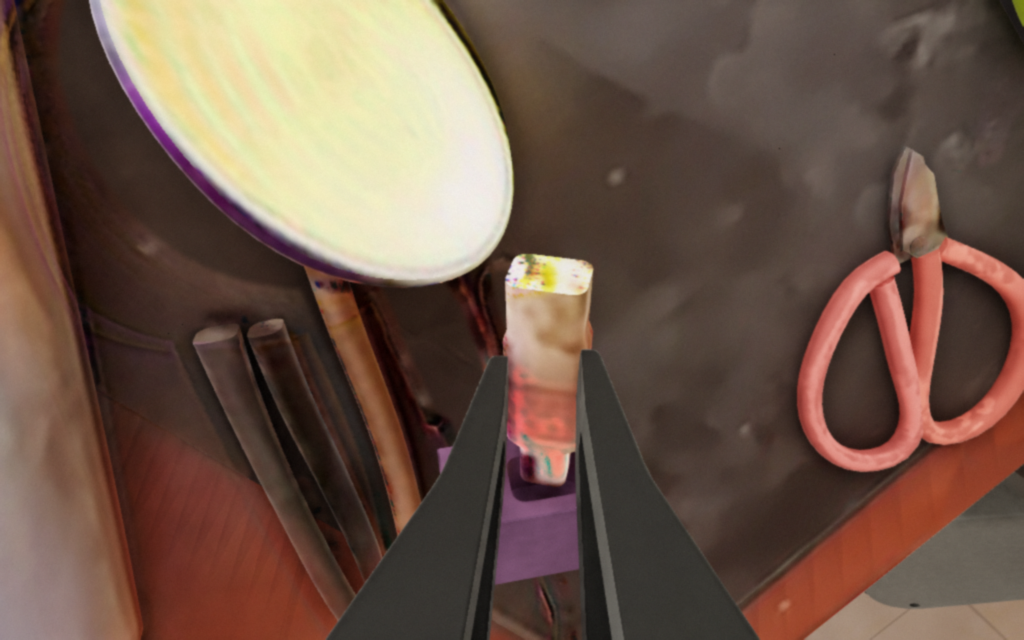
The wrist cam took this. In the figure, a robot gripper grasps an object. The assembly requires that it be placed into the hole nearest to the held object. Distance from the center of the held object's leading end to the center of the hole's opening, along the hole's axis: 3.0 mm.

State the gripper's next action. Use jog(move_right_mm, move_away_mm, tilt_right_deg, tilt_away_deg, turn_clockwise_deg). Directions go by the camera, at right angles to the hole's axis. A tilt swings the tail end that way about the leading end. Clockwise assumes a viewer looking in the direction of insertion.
jog(0.2, 0.1, 0, 0, -24)
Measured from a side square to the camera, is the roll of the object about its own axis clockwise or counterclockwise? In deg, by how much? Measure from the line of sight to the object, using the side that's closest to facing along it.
11.4° clockwise
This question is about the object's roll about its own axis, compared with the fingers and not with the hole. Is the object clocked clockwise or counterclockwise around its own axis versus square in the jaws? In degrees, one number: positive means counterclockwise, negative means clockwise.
-11.3
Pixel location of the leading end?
(545, 467)
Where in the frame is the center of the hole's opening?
(546, 474)
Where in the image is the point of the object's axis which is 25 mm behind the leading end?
(546, 396)
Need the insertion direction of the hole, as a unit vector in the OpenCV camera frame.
[0.03, 0.75, 0.66]
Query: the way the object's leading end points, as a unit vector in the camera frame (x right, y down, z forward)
[0.03, 0.75, 0.66]
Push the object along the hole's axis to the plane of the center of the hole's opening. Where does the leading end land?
(545, 474)
